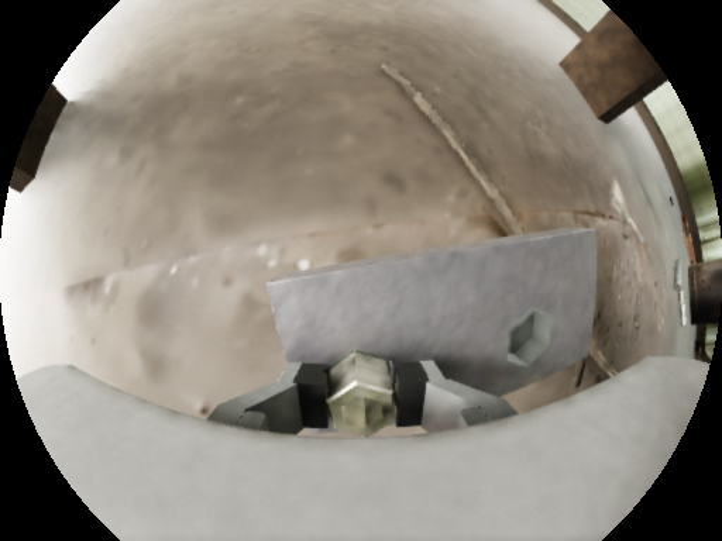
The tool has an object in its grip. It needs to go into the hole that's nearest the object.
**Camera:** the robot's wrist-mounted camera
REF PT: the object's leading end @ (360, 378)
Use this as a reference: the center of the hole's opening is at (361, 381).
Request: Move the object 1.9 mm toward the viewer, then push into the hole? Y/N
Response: No. That move goes the wrong way. Shift the object 1.9 mm away from the viewer. Then slide it straight in.
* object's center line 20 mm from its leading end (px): (362, 409)
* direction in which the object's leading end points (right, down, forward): [-0.02, -0.11, 0.99]
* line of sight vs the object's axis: 31 degrees
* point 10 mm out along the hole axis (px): (362, 396)
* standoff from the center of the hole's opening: 0.6 mm
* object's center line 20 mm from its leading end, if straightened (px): (361, 410)
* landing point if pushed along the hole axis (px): (360, 377)
